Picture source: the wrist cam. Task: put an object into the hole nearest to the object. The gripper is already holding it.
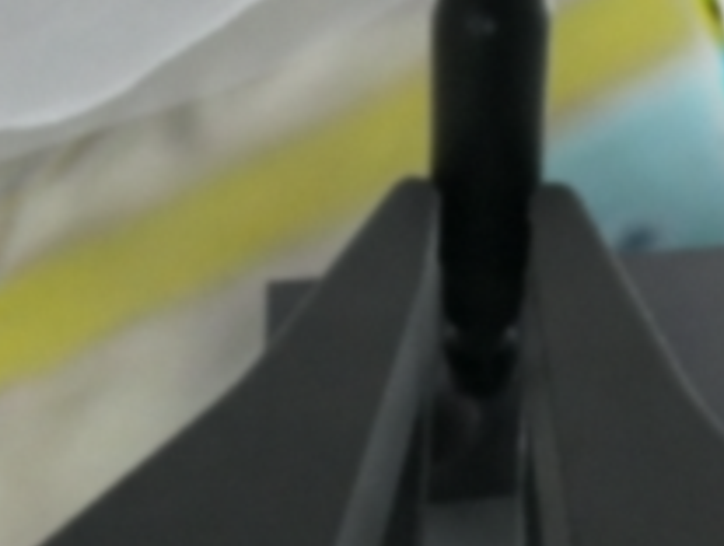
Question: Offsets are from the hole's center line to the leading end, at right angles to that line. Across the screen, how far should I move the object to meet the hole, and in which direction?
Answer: 5 mm to the left

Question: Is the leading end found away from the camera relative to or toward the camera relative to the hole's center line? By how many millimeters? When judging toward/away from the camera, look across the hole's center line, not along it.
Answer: 2 mm away

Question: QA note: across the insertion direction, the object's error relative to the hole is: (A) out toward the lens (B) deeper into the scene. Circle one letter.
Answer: B

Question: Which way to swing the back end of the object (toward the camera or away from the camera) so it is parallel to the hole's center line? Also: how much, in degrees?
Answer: 0 degrees

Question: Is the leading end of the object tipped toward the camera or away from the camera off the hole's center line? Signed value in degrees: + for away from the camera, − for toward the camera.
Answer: 0

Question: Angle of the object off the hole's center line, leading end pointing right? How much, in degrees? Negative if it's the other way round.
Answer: -1
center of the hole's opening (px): [418, 415]
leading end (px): [480, 380]
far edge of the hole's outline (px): [419, 369]
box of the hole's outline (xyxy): [359, 369, 477, 465]
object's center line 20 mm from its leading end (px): [486, 176]
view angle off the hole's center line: 42 degrees
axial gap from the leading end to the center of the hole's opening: 2 mm
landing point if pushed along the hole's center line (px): [479, 396]
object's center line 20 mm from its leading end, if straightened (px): [483, 175]
